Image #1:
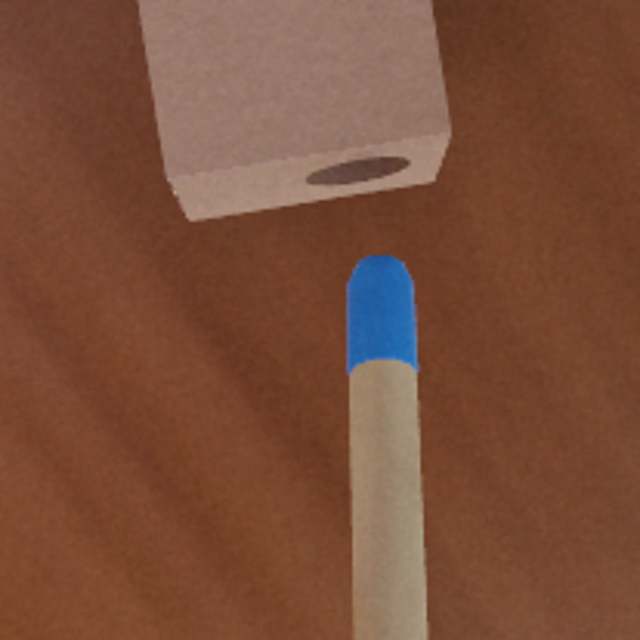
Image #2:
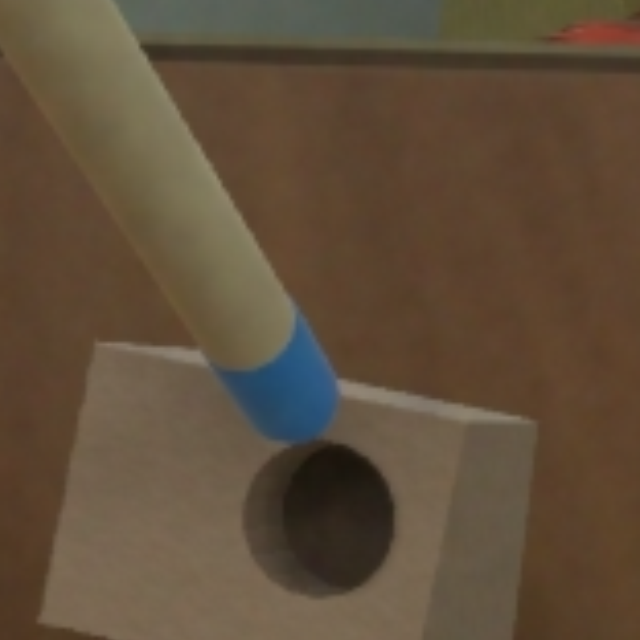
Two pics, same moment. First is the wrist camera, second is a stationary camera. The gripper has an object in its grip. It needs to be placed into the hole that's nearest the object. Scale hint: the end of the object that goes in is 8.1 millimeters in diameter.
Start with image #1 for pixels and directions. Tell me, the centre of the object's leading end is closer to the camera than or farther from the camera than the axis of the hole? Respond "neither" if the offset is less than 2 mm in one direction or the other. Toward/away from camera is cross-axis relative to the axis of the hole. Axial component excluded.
closer
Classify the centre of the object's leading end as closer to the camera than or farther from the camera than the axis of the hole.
closer
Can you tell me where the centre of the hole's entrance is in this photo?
(358, 171)
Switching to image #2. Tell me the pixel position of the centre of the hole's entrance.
(318, 519)
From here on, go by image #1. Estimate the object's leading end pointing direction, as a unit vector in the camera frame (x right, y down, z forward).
[0.00, -0.91, 0.41]
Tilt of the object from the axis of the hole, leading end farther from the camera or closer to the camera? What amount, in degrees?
26° farther
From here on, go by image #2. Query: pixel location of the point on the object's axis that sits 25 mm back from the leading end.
(204, 258)
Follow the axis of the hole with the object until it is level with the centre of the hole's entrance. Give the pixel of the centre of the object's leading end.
(342, 411)
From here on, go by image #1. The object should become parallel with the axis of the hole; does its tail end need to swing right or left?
right
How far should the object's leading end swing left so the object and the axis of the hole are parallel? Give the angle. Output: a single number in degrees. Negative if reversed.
6
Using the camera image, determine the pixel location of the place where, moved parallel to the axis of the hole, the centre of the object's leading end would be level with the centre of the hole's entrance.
(361, 154)
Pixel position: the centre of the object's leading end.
(379, 268)
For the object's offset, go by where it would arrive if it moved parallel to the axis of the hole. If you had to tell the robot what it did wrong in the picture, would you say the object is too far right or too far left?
I'd say it's too far right.
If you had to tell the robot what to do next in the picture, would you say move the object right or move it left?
I'd say move it left.
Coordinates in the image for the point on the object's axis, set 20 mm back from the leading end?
(384, 417)
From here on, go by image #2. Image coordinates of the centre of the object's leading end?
(299, 410)
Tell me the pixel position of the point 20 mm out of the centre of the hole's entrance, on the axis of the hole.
(252, 527)
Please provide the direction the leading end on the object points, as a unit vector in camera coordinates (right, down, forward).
[0.29, 0.43, 0.85]
